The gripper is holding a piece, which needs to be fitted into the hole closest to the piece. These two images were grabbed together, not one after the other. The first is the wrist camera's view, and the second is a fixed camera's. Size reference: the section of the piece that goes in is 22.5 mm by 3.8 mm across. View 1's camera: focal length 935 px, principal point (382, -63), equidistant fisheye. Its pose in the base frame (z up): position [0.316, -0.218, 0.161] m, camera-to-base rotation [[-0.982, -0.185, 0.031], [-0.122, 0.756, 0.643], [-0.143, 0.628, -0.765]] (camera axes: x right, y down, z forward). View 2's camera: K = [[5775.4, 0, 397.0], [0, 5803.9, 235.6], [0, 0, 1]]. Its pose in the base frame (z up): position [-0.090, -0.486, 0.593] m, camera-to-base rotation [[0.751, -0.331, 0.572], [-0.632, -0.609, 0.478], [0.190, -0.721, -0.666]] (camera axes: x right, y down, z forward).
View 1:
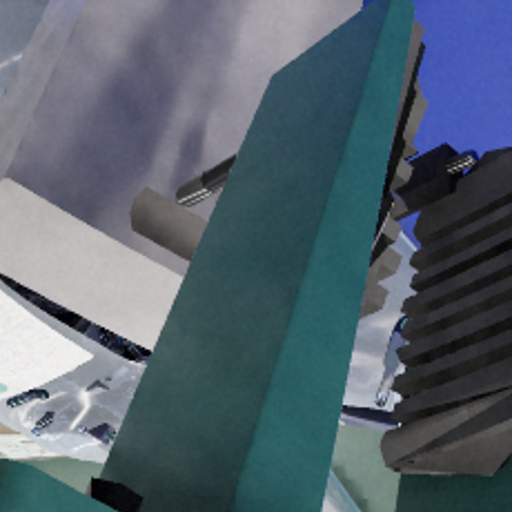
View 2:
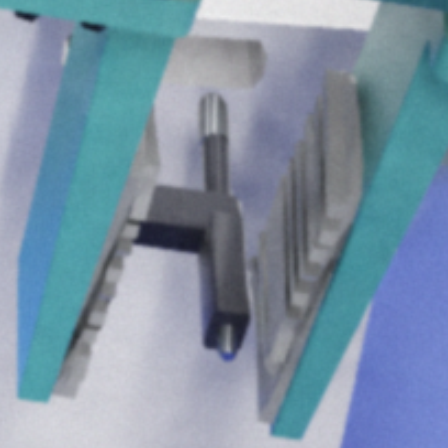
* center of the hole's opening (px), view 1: (199, 241)
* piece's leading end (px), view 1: (224, 228)
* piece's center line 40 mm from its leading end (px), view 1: (383, 144)
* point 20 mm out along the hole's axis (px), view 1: (269, 205)
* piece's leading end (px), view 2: (144, 88)
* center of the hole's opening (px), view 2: (164, 58)
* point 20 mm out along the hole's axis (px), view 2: (171, 159)
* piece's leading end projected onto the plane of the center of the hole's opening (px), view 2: (143, 74)
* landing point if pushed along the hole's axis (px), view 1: (215, 233)
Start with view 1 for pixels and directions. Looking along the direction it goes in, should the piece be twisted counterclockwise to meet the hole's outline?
Yes.
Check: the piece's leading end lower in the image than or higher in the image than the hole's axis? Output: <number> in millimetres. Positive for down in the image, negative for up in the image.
0
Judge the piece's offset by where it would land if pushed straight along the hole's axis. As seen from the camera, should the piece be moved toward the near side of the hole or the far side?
near
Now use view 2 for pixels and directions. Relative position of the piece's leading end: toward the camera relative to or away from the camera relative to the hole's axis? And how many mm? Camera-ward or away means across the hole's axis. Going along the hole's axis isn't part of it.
away, 3 mm
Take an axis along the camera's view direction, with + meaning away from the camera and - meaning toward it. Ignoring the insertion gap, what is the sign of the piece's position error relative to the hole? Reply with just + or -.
+
